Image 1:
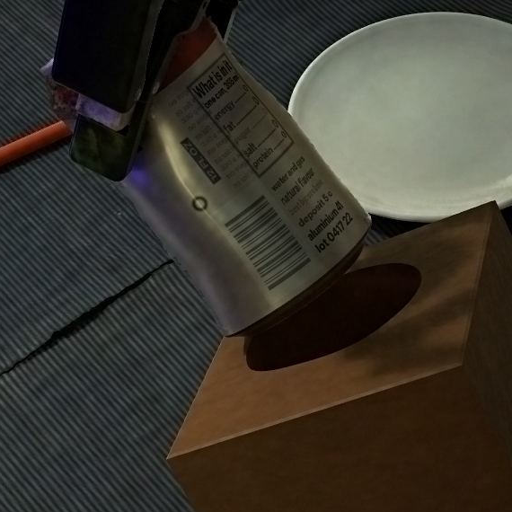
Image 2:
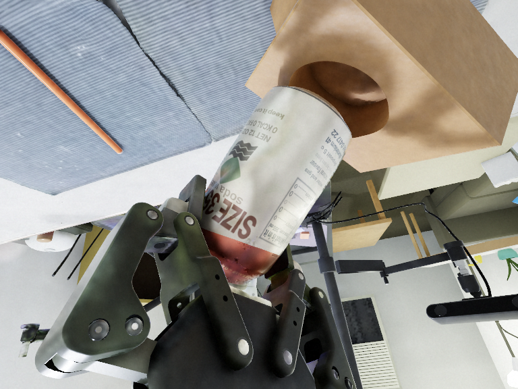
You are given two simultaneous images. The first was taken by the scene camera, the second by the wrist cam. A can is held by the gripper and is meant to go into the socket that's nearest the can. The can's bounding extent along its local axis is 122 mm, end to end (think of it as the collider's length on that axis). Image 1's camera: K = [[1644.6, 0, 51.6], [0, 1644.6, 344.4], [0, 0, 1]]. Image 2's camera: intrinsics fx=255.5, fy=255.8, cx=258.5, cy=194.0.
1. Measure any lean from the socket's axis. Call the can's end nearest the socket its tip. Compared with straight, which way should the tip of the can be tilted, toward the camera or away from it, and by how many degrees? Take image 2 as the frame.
Away from the camera, 11°
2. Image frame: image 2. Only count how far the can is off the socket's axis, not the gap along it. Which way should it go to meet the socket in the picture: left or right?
Right
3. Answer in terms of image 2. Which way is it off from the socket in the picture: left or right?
Left
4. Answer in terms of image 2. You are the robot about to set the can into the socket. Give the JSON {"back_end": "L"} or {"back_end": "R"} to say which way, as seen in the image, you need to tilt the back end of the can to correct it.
{"back_end": "R"}
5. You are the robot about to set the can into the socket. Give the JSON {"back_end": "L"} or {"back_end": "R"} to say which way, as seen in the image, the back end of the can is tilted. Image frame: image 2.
{"back_end": "L"}
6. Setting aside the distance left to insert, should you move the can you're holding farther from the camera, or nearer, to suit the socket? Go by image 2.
Nearer
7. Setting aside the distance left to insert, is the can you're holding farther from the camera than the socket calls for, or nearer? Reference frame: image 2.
Farther
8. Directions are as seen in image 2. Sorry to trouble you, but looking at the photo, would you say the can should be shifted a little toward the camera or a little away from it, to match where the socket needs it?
toward
